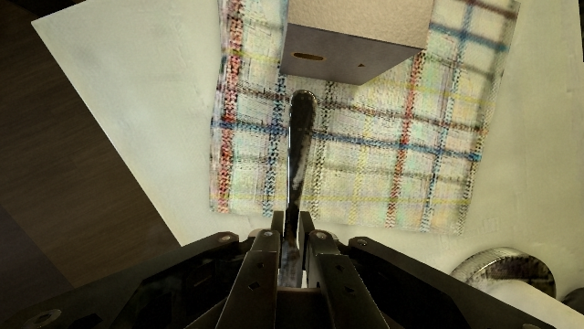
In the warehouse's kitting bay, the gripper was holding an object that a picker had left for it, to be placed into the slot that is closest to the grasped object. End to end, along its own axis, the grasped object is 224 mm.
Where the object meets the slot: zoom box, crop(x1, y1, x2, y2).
crop(220, 0, 410, 190)
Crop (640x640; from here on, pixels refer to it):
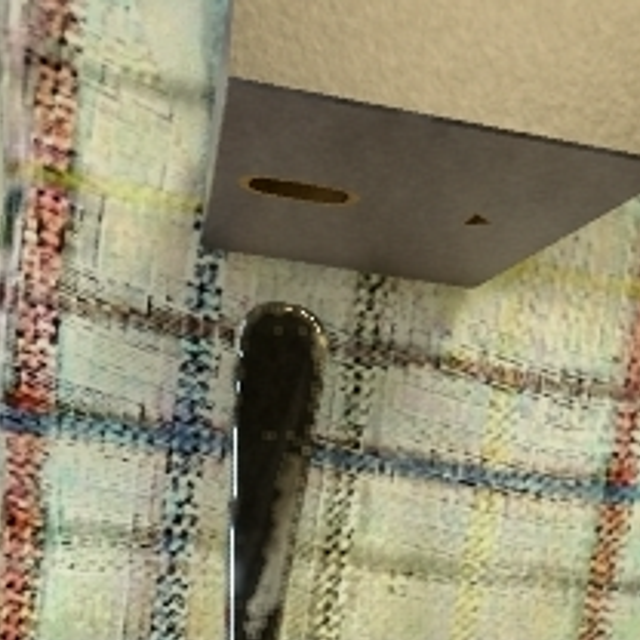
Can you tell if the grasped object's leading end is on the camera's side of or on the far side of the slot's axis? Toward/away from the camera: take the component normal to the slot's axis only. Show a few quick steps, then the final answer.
Leading end at (286, 303), slot at (299, 191)
Gap along the axis ≈ 22.3 mm
Pushed straight in, it lands at (297, 184)
Its miss has a component of 6.5 px towards the camera
Scale that way ≈ 2.47 px/mm
Offset = 6.5 / 2.47 = 2.6 mm
So: camera's side
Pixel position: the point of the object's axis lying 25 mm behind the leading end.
(273, 429)
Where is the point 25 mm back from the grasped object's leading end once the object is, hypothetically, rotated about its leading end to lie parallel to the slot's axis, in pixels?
(273, 429)
